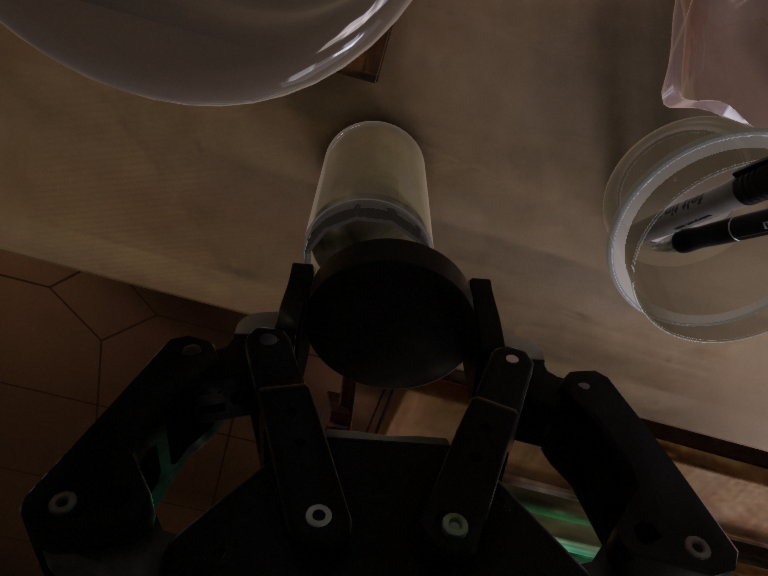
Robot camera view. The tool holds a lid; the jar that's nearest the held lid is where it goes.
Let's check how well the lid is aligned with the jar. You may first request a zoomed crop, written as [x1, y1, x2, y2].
[260, 120, 580, 440]
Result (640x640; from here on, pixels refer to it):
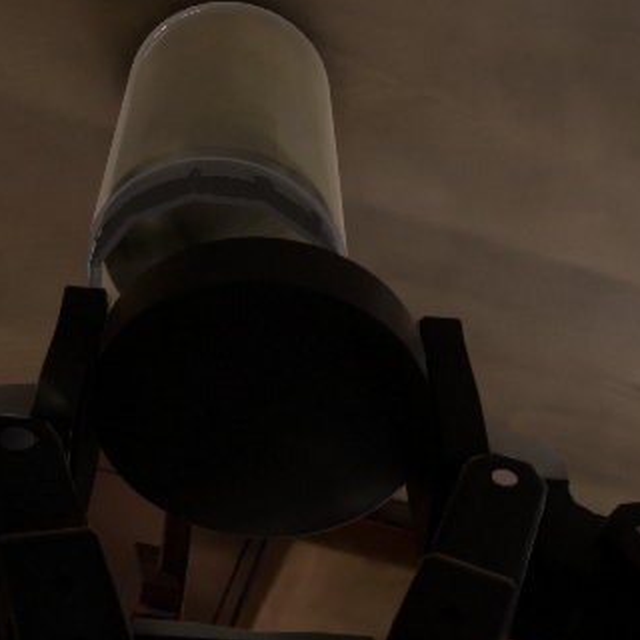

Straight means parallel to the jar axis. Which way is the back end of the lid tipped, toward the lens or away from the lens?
Away from the lens

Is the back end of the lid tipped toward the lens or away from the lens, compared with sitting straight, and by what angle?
Away from the lens, 3°

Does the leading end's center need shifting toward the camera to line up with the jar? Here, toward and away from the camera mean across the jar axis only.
No

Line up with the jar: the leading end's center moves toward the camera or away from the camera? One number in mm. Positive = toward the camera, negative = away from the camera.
-4.4

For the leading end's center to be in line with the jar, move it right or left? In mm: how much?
Left, 8.9 mm

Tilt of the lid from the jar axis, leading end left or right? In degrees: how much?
0°

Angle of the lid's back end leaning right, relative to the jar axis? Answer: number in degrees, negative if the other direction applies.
0

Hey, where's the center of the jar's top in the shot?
(213, 309)

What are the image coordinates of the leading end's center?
(261, 370)

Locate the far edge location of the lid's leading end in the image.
(251, 489)

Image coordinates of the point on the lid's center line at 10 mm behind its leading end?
(260, 410)

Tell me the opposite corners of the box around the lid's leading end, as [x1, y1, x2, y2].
[99, 233, 425, 487]

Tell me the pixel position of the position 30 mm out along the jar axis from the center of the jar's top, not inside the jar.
(202, 411)

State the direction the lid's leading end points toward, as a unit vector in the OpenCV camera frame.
[0.03, -0.59, 0.80]

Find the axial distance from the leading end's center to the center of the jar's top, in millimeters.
23.8 mm

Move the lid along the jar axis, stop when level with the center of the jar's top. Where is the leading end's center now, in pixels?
(265, 291)
